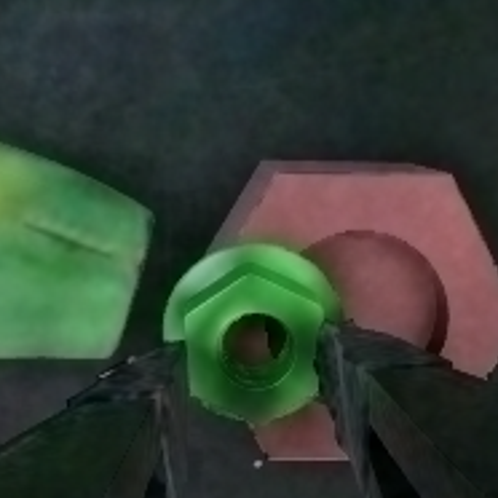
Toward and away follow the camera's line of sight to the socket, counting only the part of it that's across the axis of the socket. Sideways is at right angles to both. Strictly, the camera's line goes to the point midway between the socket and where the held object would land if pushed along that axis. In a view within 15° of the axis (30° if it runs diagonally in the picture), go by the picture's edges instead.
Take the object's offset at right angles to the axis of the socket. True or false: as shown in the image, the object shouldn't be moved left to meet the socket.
True
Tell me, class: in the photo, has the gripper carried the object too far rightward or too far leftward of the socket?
It has carried it too far leftward.
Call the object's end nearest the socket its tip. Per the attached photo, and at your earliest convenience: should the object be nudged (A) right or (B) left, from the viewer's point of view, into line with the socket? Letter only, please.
A
